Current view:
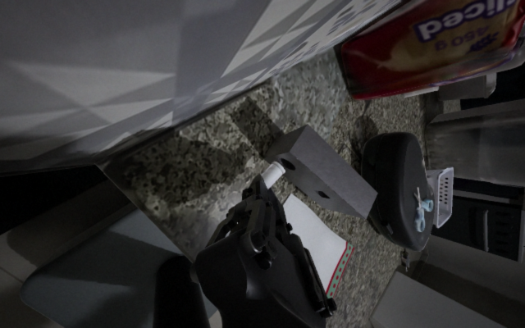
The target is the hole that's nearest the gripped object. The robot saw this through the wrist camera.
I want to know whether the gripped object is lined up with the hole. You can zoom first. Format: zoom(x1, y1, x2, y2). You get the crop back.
zoom(220, 120, 320, 220)
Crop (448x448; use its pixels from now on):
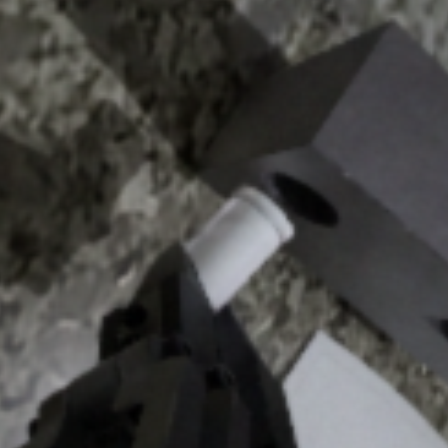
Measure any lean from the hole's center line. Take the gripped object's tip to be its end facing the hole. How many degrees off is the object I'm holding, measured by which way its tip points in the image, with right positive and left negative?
9.7°
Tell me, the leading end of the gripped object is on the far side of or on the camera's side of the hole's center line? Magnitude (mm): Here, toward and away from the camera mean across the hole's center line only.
Hard to tell from this view: probably between 6.0 mm to the camera's side and 6.0 mm to the far side. A closer look or another angle would help.
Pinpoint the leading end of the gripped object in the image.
(266, 209)
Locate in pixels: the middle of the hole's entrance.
(299, 199)
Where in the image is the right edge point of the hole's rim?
(338, 224)
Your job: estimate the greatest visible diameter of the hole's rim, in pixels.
90 px
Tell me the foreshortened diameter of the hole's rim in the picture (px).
30 px
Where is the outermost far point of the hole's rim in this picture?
(291, 211)
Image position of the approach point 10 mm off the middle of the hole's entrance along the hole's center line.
(279, 230)
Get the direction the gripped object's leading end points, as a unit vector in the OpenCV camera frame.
[0.69, -0.70, 0.20]
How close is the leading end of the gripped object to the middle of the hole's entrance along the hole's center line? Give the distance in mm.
6.6 mm
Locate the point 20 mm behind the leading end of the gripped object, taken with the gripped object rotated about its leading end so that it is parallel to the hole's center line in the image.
(224, 272)
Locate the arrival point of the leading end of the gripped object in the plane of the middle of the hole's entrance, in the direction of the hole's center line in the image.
(280, 188)
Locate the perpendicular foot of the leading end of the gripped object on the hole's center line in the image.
(286, 220)
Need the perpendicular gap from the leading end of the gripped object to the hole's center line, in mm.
5.8 mm
